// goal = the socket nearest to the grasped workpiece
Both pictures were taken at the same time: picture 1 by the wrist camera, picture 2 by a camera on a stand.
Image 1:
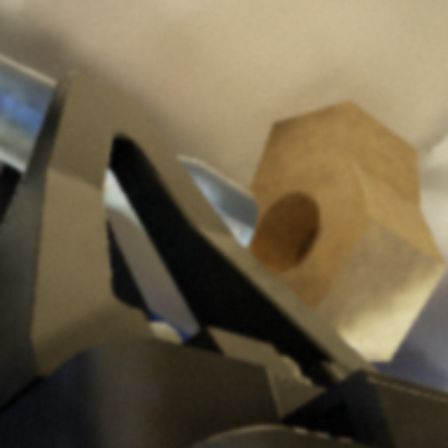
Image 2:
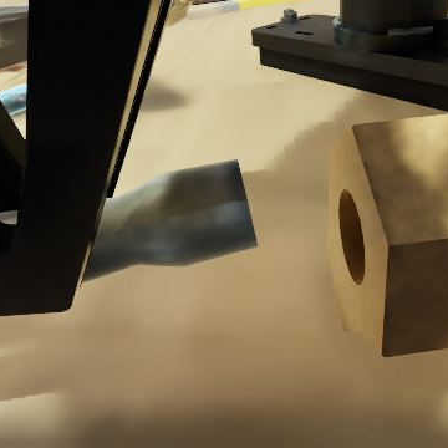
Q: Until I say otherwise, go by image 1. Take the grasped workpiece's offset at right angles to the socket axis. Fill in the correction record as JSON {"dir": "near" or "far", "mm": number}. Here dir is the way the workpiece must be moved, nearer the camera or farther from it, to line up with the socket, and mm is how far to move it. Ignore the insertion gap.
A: {"dir": "far", "mm": 8.8}
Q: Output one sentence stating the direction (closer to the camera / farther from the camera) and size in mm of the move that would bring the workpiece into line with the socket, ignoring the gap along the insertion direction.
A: Move it 8.8 mm farther from the camera.
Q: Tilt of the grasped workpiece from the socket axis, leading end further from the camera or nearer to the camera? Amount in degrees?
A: nearer, 6°
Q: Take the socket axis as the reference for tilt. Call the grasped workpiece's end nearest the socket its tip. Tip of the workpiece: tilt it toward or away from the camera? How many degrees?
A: Away, 6°
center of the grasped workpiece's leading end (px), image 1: [229, 231]
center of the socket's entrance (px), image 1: [285, 232]
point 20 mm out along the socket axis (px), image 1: [219, 193]
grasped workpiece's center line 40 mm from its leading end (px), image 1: [58, 137]
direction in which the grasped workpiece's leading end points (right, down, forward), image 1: [0.79, 0.46, 0.41]
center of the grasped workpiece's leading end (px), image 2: [247, 203]
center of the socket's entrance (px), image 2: [350, 236]
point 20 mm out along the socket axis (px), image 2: [251, 249]
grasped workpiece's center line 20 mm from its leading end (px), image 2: [141, 228]
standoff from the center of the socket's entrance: 19.6 mm
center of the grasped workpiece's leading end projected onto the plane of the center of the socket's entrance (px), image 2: [350, 190]
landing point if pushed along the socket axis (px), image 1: [296, 268]
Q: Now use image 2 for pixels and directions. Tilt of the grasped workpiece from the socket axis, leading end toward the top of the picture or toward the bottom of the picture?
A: up
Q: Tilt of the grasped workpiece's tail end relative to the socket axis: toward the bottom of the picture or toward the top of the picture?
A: down
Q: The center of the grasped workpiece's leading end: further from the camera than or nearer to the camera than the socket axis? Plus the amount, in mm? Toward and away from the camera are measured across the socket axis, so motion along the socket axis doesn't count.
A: nearer, 5.4 mm
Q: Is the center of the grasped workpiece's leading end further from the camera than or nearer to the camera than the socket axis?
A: nearer
